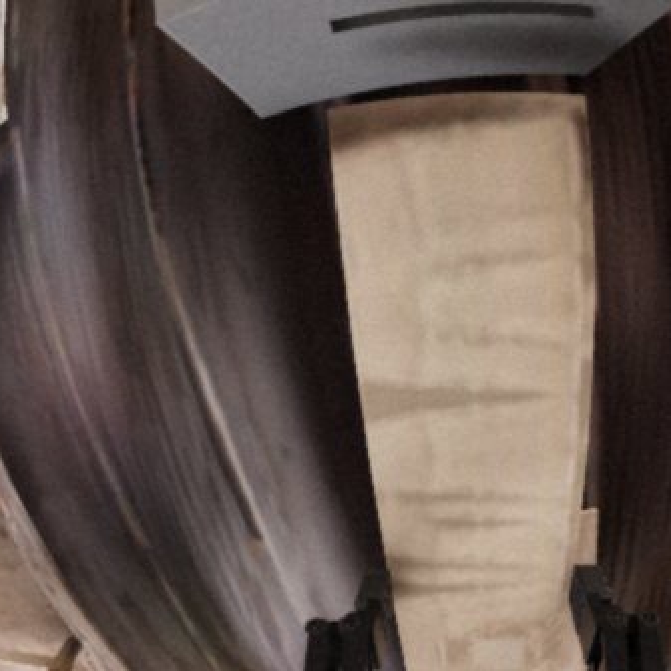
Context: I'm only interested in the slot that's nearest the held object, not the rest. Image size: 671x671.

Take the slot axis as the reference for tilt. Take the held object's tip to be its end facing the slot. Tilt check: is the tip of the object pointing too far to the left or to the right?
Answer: right
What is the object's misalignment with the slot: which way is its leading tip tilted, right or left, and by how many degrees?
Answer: Right, 6 degrees
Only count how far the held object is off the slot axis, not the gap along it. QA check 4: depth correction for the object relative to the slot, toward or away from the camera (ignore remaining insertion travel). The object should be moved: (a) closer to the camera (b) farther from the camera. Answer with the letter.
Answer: a
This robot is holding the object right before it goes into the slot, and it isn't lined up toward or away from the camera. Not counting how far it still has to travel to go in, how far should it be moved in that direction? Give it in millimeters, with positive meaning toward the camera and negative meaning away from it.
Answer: +3 mm
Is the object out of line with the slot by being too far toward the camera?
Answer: No
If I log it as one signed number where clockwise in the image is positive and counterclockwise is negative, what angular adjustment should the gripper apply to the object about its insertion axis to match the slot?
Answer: 8°
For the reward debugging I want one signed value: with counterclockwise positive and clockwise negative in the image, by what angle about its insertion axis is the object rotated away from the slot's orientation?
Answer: 8°
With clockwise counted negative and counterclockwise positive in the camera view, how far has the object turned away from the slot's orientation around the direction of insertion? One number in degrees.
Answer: +8°
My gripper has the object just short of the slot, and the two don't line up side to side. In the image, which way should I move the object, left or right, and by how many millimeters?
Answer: Right, 9 mm
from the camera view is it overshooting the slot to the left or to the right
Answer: to the left
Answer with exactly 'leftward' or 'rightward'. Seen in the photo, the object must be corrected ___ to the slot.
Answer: rightward
